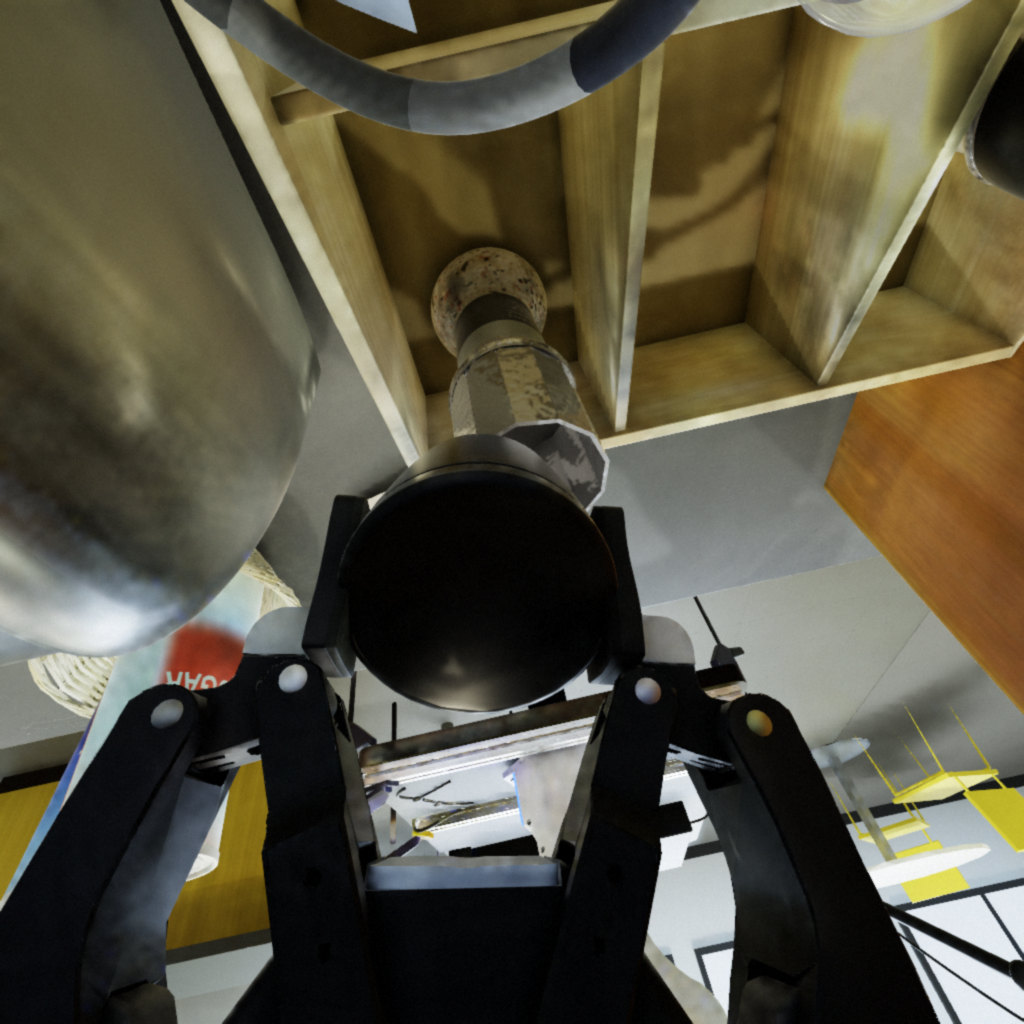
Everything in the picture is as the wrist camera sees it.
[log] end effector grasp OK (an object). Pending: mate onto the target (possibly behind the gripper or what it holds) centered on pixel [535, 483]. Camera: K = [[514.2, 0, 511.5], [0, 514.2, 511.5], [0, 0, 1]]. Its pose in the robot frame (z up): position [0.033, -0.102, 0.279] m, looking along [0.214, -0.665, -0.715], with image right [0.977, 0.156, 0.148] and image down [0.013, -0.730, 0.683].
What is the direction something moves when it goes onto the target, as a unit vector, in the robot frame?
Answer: [0.00, 0.00, -1.00]
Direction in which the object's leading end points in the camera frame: [-0.06, -0.37, 0.93]
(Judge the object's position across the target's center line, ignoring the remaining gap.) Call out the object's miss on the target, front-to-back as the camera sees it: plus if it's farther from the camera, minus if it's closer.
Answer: -3.6 mm
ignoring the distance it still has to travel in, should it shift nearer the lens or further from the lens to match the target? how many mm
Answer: further from the lens, 3.6 mm
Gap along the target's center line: 12.5 mm
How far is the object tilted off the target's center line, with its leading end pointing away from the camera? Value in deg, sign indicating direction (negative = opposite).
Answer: 23
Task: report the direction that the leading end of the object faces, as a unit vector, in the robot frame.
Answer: [0.14, -0.36, -0.92]
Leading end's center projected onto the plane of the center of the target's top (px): [477, 487]
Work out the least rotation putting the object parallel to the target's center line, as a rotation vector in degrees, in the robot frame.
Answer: [21, 8, 0]
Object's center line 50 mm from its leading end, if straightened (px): [503, 662]
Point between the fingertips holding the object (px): [481, 507]
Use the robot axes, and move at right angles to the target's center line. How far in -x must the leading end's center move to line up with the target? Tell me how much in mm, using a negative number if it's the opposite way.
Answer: -18.8
